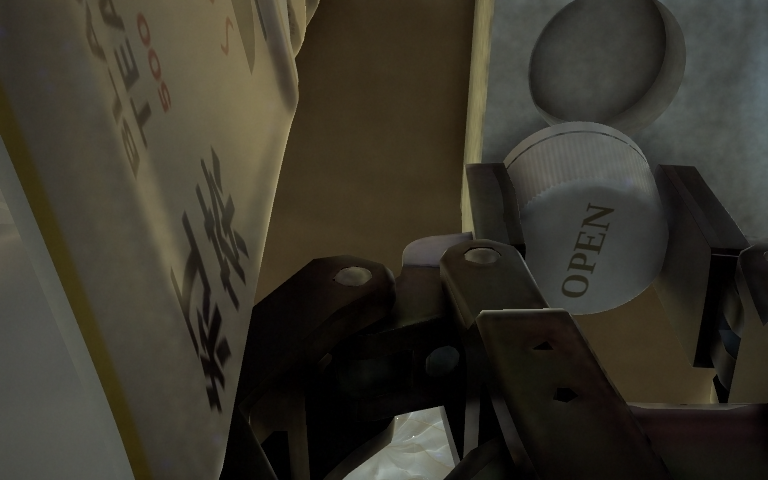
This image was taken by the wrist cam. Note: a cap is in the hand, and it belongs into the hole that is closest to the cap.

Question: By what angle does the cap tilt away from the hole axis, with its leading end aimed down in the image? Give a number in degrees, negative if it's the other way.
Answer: -6.8
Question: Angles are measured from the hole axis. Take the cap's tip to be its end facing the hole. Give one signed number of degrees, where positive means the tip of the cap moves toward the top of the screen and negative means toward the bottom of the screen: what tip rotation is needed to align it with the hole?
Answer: -6.8
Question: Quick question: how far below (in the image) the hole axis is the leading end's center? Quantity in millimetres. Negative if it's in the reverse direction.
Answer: 21.2
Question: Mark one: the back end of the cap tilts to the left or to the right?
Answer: left
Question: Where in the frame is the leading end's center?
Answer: (570, 192)
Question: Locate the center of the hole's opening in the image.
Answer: (607, 68)
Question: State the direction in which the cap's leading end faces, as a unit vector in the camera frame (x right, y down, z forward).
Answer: [0.04, -0.55, 0.84]
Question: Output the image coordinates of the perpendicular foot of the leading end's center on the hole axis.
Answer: (625, 88)
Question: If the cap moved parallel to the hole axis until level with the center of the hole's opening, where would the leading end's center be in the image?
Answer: (556, 166)
